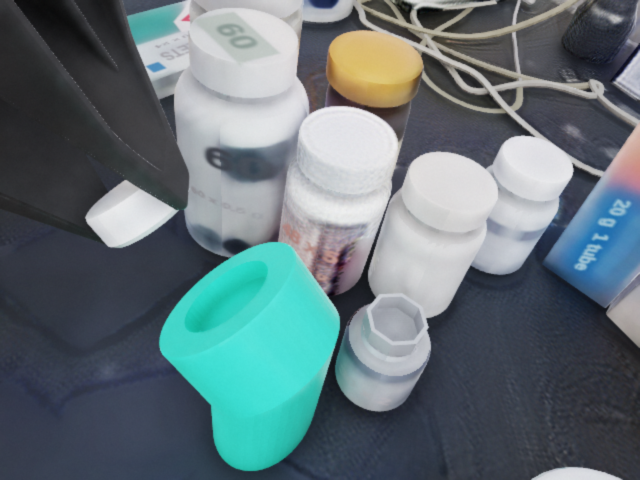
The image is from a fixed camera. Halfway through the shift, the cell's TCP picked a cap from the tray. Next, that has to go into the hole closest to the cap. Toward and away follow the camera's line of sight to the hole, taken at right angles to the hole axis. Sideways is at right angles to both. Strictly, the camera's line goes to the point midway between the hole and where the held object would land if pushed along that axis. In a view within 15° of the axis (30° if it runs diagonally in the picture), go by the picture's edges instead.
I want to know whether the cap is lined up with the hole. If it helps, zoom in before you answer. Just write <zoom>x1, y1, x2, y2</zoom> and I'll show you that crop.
<zoom>50, 140, 280, 370</zoom>
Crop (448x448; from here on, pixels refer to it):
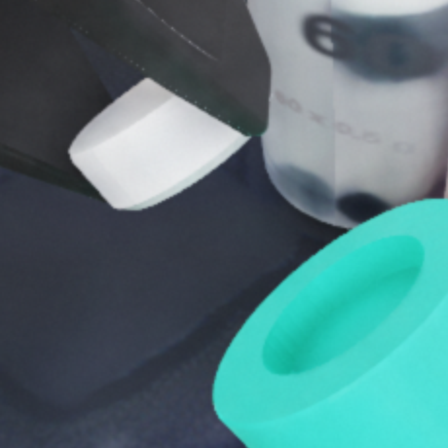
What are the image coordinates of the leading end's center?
[199, 154]
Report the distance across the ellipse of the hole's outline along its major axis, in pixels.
199
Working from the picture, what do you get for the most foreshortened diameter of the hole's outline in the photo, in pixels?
77
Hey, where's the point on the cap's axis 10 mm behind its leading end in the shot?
[153, 99]
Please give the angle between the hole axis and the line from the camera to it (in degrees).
66.9
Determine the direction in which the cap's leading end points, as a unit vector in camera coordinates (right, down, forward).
[0.50, 0.76, 0.42]
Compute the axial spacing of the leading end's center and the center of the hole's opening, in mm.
30
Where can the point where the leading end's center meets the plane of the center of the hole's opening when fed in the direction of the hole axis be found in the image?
[322, 302]
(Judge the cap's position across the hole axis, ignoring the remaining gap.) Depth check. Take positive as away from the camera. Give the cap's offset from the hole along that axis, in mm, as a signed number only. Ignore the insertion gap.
+4
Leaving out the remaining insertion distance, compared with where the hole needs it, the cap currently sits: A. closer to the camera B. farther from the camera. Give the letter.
B
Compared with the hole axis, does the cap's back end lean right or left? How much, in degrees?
0.8 deg right
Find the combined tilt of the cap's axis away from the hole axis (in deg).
1.0
